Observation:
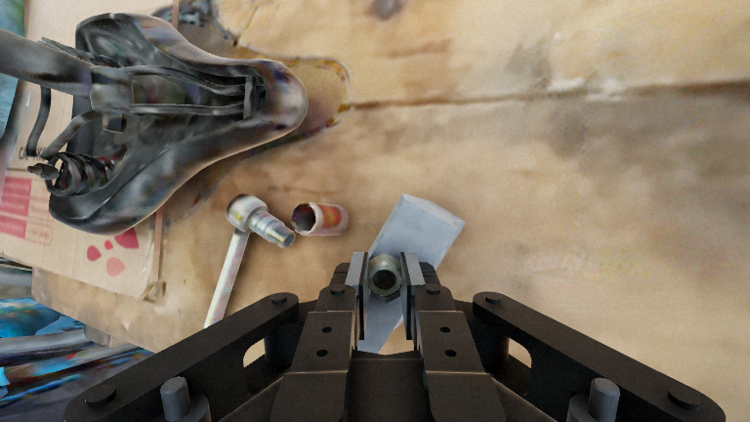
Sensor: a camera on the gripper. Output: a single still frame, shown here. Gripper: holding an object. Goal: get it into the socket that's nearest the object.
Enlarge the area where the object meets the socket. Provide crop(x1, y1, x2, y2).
crop(310, 200, 450, 340)
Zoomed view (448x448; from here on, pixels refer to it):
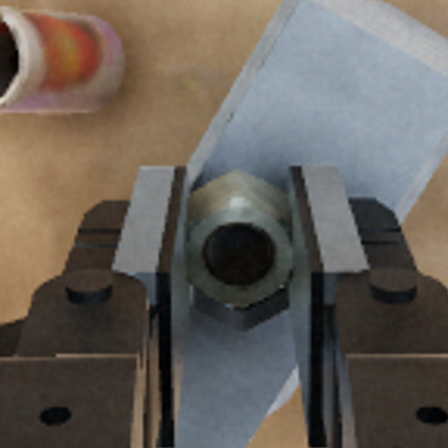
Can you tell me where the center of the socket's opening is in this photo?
(242, 277)
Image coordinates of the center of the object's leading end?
(238, 220)
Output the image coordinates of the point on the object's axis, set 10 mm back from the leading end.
(238, 253)
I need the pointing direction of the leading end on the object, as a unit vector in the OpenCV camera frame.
[0.02, -0.28, 0.96]
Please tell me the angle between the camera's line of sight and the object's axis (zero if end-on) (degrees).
26
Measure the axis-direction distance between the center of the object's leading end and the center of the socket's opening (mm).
3.9
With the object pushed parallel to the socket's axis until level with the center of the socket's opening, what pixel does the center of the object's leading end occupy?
(237, 210)
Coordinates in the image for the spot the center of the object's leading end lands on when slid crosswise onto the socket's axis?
(242, 289)
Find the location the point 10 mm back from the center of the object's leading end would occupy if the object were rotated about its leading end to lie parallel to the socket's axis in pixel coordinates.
(238, 248)
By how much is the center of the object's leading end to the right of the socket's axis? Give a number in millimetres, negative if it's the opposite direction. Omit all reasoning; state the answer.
-0.4
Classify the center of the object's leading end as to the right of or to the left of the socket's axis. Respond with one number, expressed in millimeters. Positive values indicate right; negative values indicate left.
-0.4
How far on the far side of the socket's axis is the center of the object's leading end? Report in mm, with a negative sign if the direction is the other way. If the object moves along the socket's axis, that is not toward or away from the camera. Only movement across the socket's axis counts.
-10.8
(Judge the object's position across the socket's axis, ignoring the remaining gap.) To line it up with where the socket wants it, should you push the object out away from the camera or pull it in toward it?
Push out
